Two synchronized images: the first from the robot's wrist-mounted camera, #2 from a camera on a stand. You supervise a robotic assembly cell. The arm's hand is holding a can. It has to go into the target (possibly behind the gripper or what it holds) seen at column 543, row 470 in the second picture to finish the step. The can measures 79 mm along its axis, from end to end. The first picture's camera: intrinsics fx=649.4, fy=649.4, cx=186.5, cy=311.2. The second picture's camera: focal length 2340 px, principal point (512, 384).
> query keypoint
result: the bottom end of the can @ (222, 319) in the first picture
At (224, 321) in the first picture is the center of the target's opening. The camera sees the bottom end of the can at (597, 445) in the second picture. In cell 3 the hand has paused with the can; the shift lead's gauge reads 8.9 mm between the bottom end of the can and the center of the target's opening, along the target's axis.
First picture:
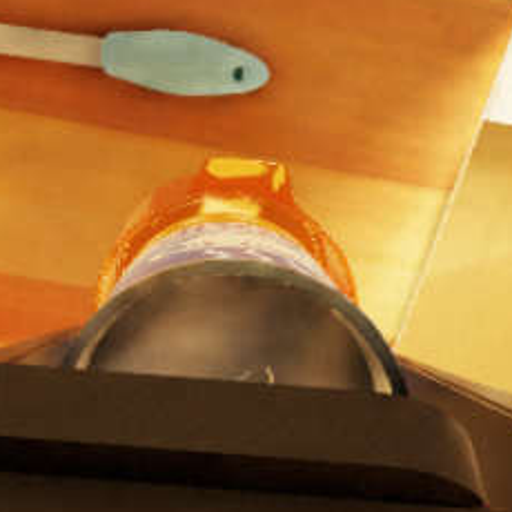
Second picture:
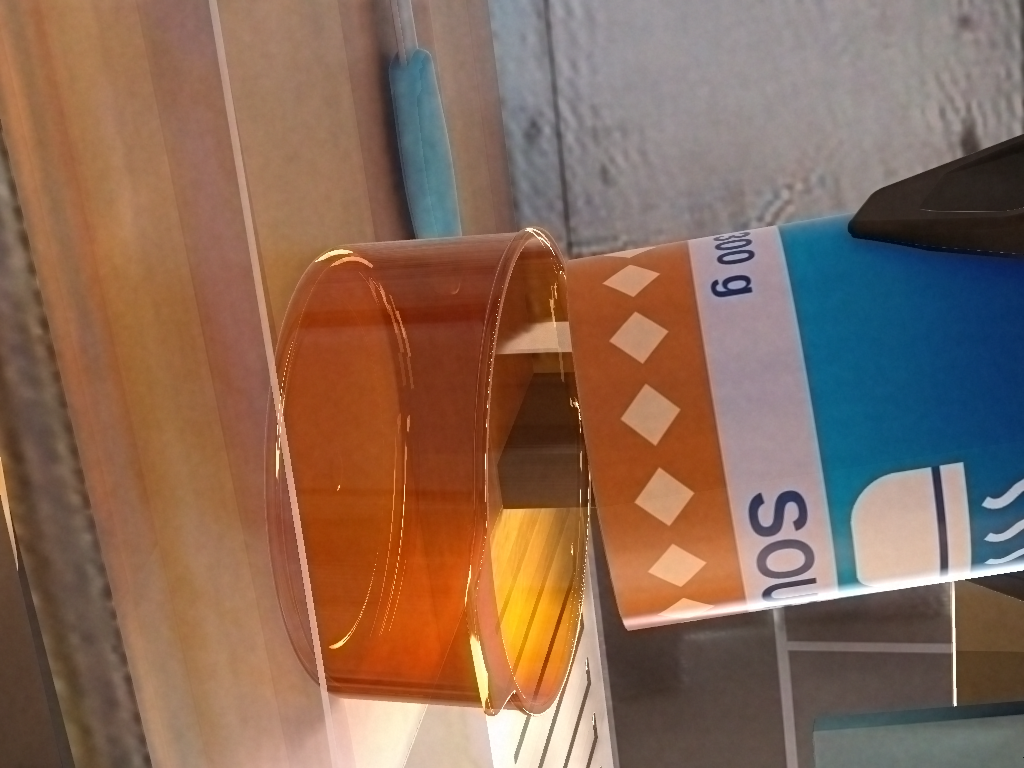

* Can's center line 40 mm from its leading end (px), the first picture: (224, 365)
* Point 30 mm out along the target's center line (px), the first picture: (229, 372)
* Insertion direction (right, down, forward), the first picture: [0.01, -0.45, 0.89]
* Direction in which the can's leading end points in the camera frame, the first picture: [0.04, -0.27, 0.96]
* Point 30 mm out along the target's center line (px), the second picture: (715, 470)
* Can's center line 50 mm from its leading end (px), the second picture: (884, 399)
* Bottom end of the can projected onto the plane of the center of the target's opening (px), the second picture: (547, 445)
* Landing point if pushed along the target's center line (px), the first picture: (221, 306)
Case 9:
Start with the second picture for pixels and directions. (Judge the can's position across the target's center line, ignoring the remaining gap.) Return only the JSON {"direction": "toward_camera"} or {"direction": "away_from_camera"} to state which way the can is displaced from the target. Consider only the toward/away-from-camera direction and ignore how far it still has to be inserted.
{"direction": "away_from_camera"}
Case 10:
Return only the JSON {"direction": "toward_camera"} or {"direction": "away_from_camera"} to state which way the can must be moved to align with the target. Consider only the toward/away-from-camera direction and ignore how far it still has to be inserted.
{"direction": "toward_camera"}
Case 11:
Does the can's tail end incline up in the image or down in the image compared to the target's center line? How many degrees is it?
Up, 9.0°
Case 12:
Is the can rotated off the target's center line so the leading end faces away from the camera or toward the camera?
Toward
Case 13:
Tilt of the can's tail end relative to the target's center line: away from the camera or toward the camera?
Away
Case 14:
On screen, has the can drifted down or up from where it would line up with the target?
Up
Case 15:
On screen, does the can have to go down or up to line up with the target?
Down
